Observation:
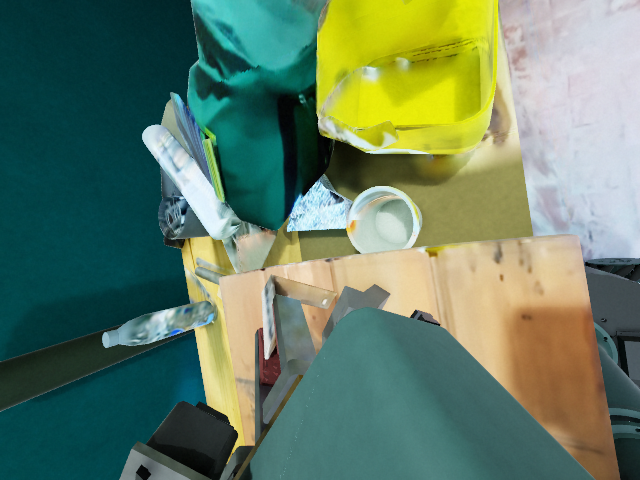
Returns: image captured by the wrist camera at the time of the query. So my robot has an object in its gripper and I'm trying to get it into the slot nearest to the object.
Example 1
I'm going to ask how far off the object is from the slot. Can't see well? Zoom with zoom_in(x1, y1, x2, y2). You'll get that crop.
zoom_in(270, 250, 380, 360)
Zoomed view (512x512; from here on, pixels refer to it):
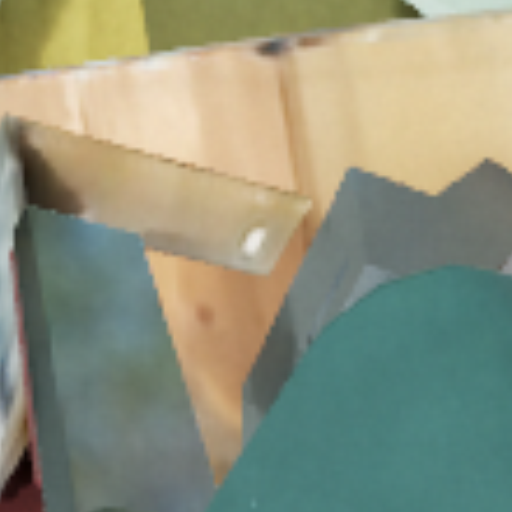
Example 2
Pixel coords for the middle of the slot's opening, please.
(326, 302)
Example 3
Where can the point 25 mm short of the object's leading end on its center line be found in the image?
(176, 206)
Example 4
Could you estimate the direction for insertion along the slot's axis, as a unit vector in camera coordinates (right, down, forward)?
[0.93, 0.35, 0.11]
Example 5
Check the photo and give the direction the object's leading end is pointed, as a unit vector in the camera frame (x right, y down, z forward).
[0.85, 0.33, 0.40]
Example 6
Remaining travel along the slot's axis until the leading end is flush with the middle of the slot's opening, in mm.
12.3 mm
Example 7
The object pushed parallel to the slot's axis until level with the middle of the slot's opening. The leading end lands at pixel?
(347, 258)
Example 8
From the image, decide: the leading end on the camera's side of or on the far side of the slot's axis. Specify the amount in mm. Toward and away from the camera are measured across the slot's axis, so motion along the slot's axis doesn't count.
Can't tell exactly from this view: probably between 8.0 mm to the camera's side and 5.0 mm to the far side. I'd look again from closer, or from another side.
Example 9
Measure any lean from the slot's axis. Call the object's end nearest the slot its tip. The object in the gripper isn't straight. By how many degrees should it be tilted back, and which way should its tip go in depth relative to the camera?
17°, tip toward the camera
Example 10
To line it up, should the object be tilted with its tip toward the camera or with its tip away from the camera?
Tilt it 17° with its tip toward the camera.
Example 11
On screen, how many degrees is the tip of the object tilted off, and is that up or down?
3°, up
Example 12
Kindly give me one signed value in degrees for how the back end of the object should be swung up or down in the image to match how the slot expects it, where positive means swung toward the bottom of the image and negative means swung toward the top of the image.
-3°
